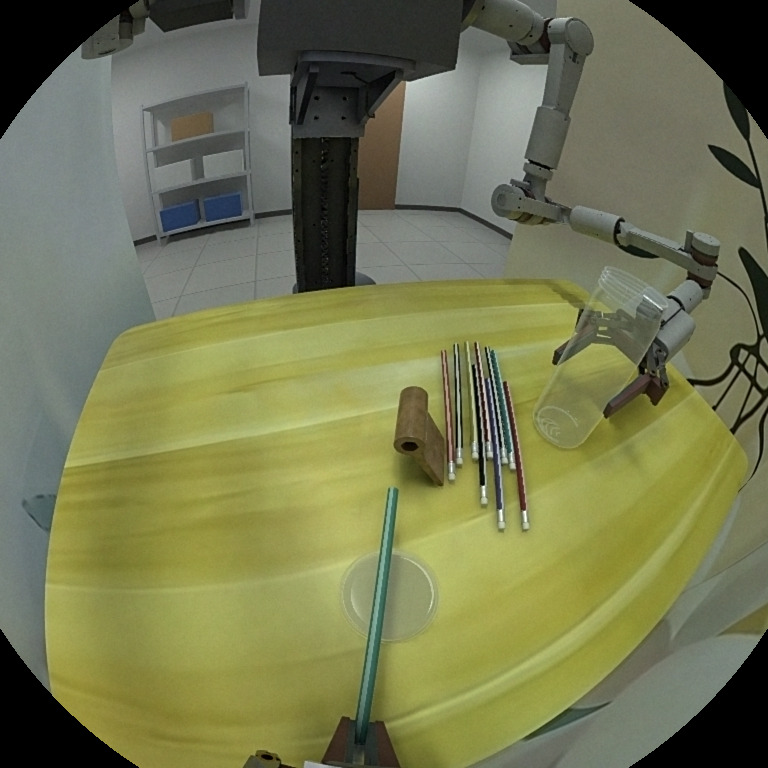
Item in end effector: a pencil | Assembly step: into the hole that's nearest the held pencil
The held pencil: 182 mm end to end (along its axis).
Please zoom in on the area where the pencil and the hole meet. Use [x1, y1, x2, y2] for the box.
[350, 400, 480, 530]
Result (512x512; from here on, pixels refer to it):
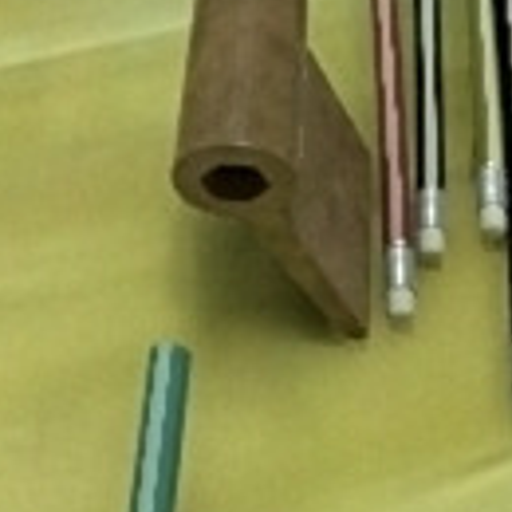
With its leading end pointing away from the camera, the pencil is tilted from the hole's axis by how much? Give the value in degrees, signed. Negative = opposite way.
3
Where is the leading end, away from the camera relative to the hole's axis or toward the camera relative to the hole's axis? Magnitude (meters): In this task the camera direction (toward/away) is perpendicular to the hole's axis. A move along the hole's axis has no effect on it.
0.0083 m away
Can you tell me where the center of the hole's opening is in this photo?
[234, 183]
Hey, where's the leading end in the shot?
[170, 353]
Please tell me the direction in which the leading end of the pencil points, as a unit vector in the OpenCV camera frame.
[0.11, -0.64, 0.76]
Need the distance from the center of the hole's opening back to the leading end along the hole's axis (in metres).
0.0319
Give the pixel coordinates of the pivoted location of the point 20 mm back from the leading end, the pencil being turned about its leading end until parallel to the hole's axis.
[156, 457]
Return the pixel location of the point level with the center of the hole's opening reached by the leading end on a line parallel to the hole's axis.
[189, 204]
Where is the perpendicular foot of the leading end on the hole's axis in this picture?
[219, 335]
